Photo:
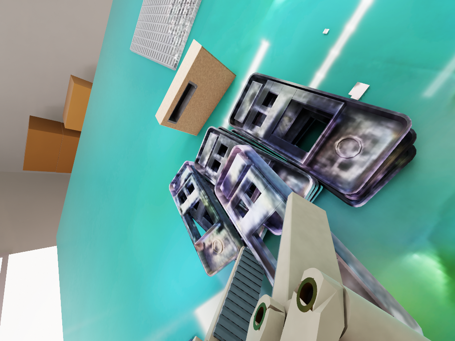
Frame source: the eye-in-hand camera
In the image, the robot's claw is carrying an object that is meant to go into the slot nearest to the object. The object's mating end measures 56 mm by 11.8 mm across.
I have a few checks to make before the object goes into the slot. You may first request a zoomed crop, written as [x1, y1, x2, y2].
[70, 0, 350, 280]
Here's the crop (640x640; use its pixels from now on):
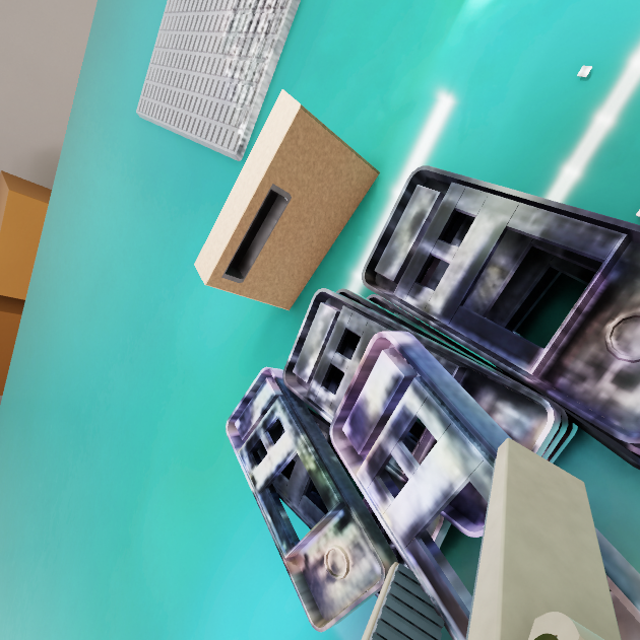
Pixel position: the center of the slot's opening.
(256, 237)
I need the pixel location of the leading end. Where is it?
(361, 382)
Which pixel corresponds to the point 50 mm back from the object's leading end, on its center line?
(443, 491)
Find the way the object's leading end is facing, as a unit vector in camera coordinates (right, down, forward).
[-0.50, -0.68, 0.53]
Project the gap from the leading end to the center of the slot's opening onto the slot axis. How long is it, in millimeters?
136.2 mm
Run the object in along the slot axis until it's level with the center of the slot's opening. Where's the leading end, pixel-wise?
(235, 208)
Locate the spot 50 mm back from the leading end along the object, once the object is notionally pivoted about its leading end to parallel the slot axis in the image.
(441, 494)
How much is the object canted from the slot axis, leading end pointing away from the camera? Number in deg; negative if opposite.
3
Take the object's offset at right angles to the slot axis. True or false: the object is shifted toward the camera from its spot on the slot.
True
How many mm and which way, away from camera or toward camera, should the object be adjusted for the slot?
21.9 mm away from the camera.
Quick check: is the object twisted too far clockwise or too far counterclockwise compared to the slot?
counterclockwise
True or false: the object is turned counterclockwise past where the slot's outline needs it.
True
